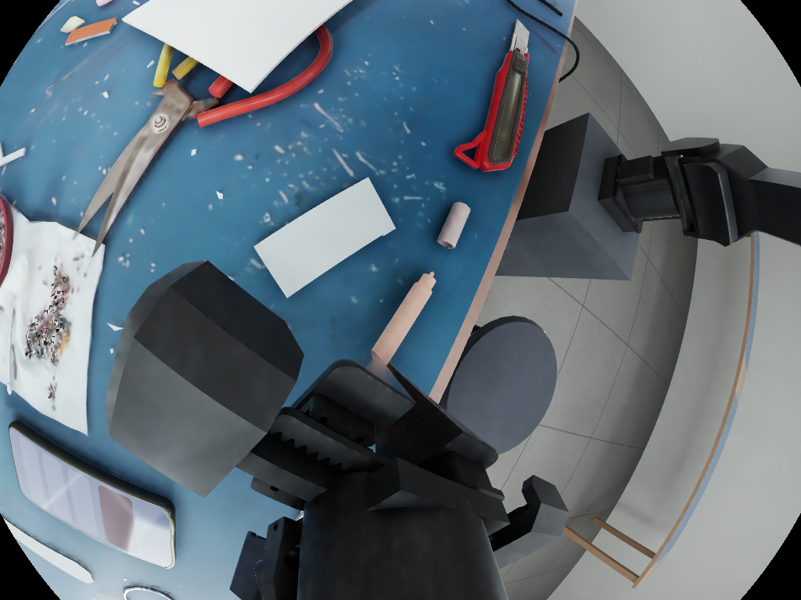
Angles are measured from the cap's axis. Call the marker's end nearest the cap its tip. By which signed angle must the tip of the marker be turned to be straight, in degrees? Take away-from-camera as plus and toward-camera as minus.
-13°

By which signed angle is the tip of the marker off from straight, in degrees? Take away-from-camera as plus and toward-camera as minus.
+13°

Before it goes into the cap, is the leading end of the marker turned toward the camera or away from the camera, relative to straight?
away

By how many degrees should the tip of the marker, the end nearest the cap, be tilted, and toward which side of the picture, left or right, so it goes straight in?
7° to the left

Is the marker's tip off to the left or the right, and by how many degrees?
The right, 7°
